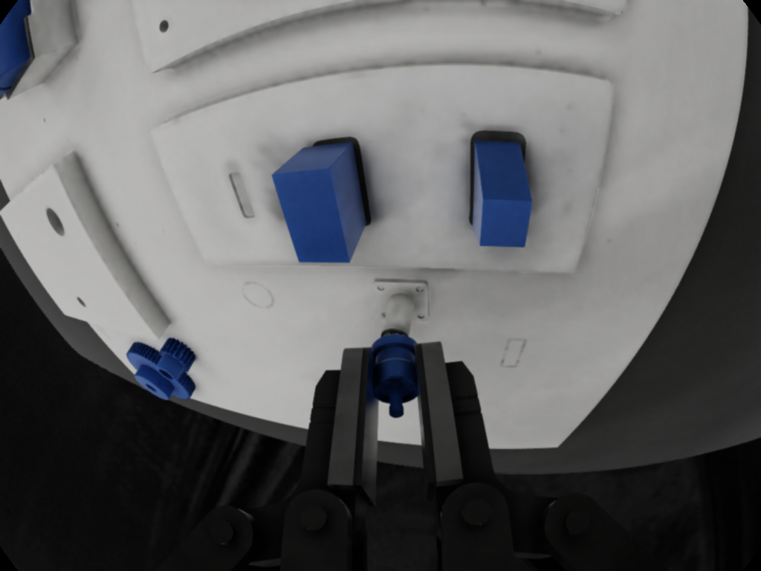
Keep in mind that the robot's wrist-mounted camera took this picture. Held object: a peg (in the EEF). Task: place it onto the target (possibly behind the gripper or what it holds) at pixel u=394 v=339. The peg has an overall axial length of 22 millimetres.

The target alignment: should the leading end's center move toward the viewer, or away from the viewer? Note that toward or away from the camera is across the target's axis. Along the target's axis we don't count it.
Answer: Toward

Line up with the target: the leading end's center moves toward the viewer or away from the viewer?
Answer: Toward

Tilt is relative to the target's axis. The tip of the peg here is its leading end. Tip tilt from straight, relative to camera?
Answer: 7° away from the camera.

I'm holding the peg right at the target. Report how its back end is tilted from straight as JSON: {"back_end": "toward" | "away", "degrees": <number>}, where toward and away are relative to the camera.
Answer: {"back_end": "toward", "degrees": 7}

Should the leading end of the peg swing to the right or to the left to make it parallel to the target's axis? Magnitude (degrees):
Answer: Right, 9 degrees

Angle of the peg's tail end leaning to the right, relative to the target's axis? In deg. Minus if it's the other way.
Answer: 9
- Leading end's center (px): (394, 349)
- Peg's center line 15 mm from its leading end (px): (395, 391)
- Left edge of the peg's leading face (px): (370, 348)
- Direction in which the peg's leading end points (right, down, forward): [0.01, -0.60, 0.80]
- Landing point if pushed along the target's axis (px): (396, 342)
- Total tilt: 11 degrees
